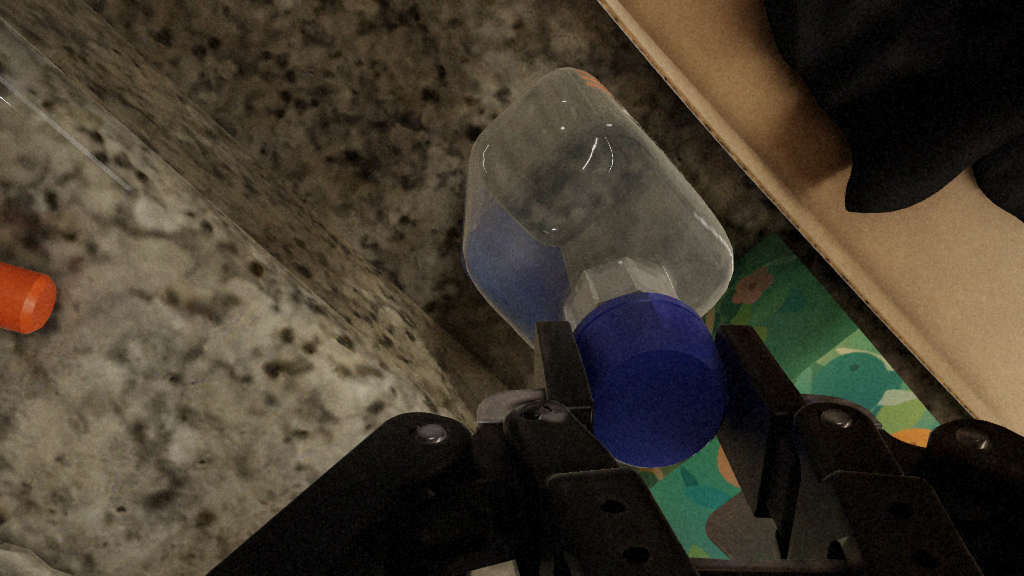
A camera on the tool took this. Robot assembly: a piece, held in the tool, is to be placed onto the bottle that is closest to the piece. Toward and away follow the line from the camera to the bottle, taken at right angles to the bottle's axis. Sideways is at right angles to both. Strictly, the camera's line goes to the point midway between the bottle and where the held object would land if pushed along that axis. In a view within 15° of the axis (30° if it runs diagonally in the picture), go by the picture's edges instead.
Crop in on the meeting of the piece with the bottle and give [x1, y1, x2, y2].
[510, 200, 800, 490]
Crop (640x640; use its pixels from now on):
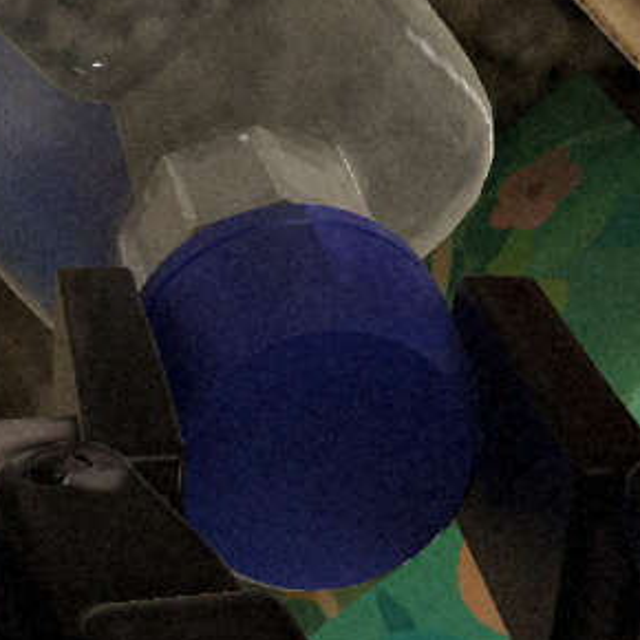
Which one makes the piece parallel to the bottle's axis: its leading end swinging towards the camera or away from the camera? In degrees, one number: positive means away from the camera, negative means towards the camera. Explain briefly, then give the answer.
Leading end at (282, 353)
20 mm back along its center line: (323, 455)
If it were straight, that would be at (324, 456)
The difference has a component of 2.1 px towards the camera
At about 10.18 px/mm, that's 2.1 / 10.18 = 0.2 mm
Its rear end leans asin(0.2 / 20) = 1° that way, so its leading end points away from the camera
So: -1
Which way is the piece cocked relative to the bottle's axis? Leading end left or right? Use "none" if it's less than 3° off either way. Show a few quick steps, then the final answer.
Leading end at (282, 353)
20 mm back along its center line: (323, 455)
If it were straight, that would be at (324, 456)
The difference has a component of 0.2 px left
At about 11.79 px/mm, that's 0.2 / 11.79 = 0.0 mm
Its rear end leans asin(0.0 / 20) = 0° that way
So: none
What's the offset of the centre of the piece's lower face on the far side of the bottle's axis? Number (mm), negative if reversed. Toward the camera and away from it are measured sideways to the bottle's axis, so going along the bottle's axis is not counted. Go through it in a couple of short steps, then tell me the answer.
Leading end at (282, 353), bottle at (269, 311)
Gap along the axis ≈ 2.2 mm
Pushed straight on, it lands at (278, 343)
Its miss has a component of 33.7 px away from the camera
Scale that way ≈ 9.29 px/mm
Offset = 33.7 / 9.29 = 3.6 mm
So: 3.6
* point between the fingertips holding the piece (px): (287, 371)
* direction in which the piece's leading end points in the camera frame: [-0.03, -0.35, 0.94]
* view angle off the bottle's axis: 27°
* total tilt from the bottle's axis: 1°
